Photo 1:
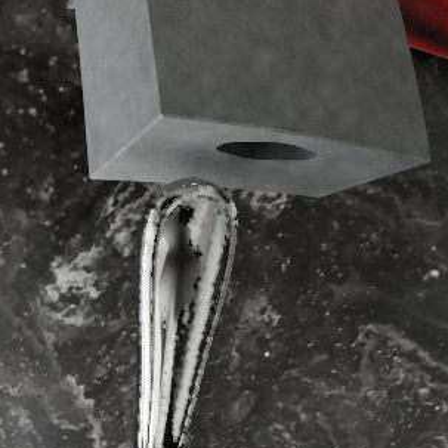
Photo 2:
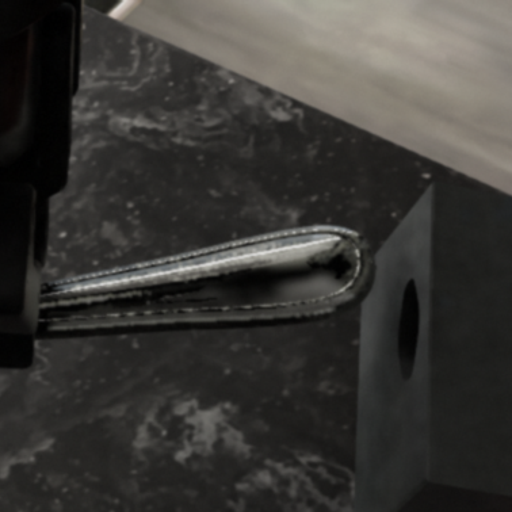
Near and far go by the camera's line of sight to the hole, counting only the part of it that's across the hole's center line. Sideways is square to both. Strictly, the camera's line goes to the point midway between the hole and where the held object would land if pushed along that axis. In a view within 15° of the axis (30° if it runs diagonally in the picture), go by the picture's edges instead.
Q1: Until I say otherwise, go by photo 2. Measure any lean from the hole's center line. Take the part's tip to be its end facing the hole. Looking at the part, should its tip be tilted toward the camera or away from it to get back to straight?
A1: away
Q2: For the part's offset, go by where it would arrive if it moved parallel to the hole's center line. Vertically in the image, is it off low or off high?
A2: High
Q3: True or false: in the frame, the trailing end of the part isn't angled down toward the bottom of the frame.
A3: False
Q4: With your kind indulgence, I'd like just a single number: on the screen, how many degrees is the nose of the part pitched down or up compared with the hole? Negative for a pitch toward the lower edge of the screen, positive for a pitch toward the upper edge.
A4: +19.0°
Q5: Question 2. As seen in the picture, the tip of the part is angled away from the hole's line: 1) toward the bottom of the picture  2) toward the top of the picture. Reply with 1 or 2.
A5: 2
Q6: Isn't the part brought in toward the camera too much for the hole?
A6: No
